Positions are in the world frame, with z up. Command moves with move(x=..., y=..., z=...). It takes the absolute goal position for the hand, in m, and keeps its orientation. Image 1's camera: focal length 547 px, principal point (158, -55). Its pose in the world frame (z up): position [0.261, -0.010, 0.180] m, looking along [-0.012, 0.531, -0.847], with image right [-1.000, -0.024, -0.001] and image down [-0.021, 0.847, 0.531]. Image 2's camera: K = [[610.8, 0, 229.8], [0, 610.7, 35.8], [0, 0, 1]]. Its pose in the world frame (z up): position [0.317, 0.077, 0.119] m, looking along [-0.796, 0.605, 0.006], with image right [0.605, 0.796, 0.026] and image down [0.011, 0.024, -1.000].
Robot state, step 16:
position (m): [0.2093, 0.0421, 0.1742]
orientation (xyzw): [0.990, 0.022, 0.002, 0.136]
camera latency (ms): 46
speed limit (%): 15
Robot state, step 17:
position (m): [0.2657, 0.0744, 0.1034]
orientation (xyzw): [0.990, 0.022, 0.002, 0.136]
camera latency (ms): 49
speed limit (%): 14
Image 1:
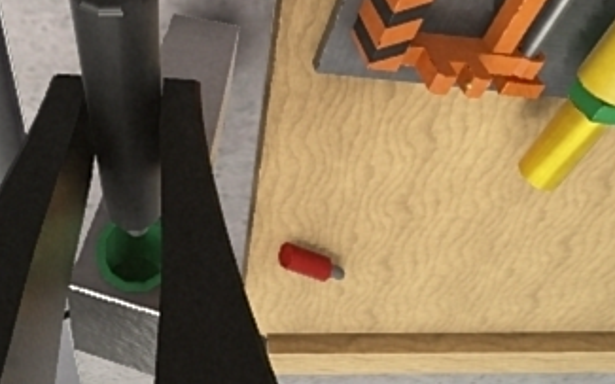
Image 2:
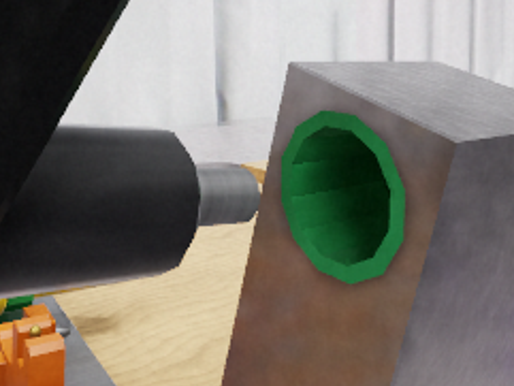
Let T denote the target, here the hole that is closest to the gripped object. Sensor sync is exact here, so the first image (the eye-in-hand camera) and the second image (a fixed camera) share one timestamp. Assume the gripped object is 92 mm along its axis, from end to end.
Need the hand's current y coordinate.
0.0744 m
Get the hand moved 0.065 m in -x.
move(x=0.2007, y=0.0744, z=0.1034)
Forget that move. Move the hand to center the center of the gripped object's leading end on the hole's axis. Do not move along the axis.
move(x=0.2659, y=0.0744, z=0.1016)
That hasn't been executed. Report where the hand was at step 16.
[0.2093, 0.0421, 0.1742]
